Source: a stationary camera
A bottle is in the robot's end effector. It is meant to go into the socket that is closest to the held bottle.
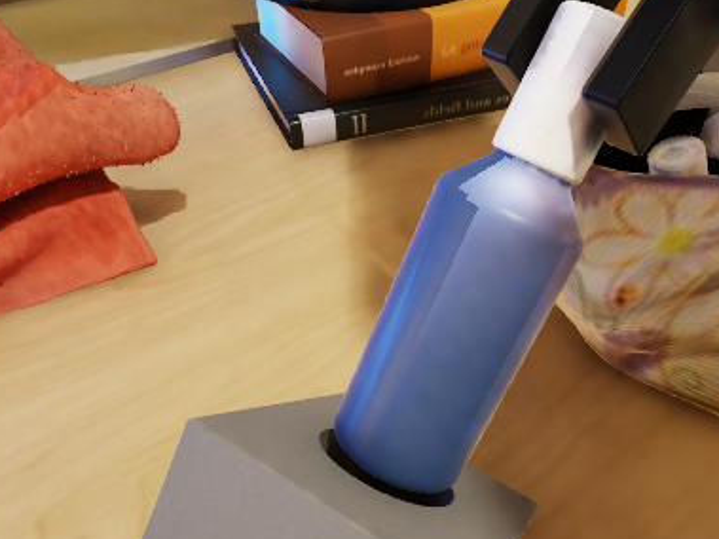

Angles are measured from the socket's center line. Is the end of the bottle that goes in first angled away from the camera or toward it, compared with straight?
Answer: away

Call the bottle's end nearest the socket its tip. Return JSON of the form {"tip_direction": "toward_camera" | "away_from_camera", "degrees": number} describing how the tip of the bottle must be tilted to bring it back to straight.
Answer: {"tip_direction": "toward_camera", "degrees": 10}

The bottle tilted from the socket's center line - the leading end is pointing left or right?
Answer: left

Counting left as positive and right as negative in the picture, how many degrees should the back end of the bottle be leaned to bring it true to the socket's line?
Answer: 2°

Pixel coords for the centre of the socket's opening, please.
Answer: (387, 464)

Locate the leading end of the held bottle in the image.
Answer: (393, 452)

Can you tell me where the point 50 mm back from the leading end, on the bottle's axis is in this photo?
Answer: (481, 282)

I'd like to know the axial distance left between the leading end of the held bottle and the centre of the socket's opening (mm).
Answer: 3.8 mm

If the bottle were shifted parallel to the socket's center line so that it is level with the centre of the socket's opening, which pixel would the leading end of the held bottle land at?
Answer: (387, 464)
